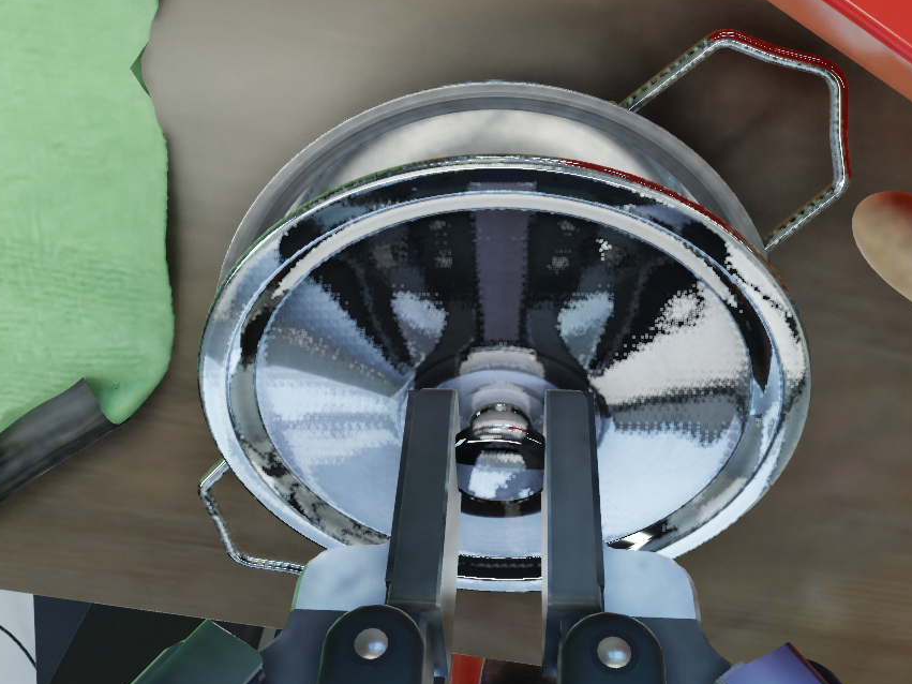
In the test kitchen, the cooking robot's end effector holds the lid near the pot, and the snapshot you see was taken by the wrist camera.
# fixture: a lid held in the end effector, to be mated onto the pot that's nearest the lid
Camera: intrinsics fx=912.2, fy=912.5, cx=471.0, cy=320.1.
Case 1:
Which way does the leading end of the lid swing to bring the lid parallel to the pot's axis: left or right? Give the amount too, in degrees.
left, 1.6 degrees

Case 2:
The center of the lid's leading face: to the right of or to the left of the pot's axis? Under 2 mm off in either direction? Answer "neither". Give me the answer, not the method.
neither

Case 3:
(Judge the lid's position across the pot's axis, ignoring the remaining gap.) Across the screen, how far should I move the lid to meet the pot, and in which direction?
0.9 mm to the left

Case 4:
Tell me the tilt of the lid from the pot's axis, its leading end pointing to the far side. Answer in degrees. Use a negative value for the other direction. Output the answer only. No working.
-13.0

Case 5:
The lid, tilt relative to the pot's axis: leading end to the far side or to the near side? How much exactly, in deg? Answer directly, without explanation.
near side, 13.0 degrees

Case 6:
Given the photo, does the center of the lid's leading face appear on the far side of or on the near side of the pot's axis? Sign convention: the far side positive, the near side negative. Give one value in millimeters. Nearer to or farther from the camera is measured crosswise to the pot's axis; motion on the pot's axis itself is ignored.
+1.8

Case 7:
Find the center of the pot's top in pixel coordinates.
[494, 365]

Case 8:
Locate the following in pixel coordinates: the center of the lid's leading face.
[500, 411]

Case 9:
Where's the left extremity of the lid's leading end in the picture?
[207, 409]

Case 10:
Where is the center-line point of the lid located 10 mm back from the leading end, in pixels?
[499, 457]

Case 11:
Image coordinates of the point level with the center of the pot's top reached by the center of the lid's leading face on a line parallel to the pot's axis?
[499, 373]

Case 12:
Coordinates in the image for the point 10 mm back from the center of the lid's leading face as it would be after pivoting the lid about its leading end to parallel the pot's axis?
[501, 446]
